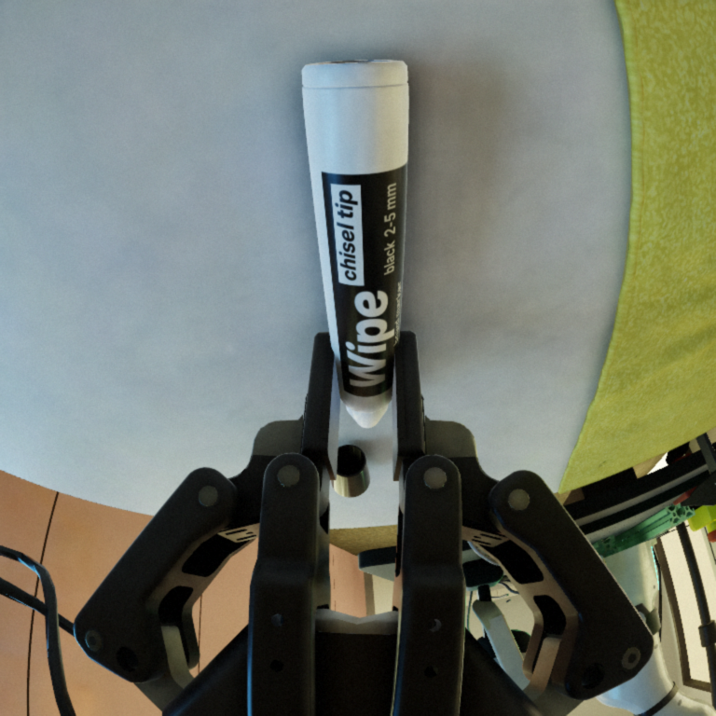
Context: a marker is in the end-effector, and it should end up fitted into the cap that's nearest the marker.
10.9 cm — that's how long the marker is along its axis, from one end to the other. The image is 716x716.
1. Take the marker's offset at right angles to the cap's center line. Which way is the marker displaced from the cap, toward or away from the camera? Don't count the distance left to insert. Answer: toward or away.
toward
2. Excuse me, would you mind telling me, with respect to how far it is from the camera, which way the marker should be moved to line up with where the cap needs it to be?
Farther from the camera
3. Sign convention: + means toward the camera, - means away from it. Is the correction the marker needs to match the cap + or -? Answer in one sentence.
The correction is -.
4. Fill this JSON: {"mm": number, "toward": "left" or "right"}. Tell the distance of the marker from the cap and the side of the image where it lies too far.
{"mm": 8.8, "toward": "right"}
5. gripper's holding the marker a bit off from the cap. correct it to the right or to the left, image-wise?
to the left
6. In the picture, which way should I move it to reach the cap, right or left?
left
